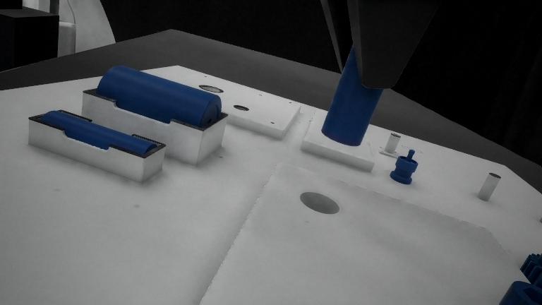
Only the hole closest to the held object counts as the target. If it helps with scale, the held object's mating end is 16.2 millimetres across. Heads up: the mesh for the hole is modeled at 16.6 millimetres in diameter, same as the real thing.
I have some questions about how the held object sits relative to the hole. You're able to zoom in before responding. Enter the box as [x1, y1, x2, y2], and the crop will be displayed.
[240, 90, 430, 280]
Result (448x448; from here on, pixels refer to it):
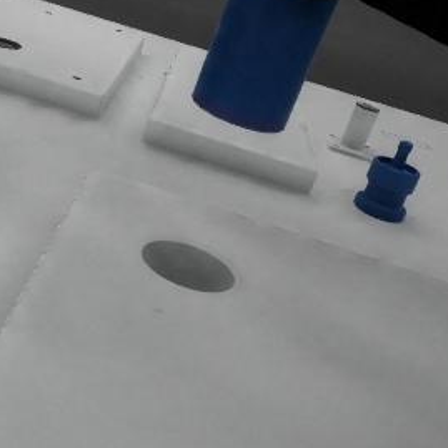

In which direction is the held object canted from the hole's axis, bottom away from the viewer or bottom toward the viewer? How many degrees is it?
Toward, 1°

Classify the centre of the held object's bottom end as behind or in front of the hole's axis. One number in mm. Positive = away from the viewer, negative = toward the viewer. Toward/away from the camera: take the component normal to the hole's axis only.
1.4

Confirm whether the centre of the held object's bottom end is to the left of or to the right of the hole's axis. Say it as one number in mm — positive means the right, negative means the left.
-0.9

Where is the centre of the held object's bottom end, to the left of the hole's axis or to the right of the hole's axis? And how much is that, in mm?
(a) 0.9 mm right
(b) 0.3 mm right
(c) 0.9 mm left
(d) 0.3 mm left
c

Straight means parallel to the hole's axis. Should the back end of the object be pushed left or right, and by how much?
Left, 2°

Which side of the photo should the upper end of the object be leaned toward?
The left.
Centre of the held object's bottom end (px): (236, 114)
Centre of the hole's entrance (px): (188, 265)
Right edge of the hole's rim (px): (234, 282)
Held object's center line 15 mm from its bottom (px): (270, 28)
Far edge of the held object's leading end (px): (240, 104)
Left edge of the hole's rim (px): (142, 247)
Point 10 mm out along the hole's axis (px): (206, 215)
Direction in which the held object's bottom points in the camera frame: [-0.30, 0.90, 0.33]
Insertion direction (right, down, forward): [-0.26, 0.90, 0.34]
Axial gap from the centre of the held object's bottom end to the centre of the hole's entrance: 28.2 mm
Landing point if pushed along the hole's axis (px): (184, 259)
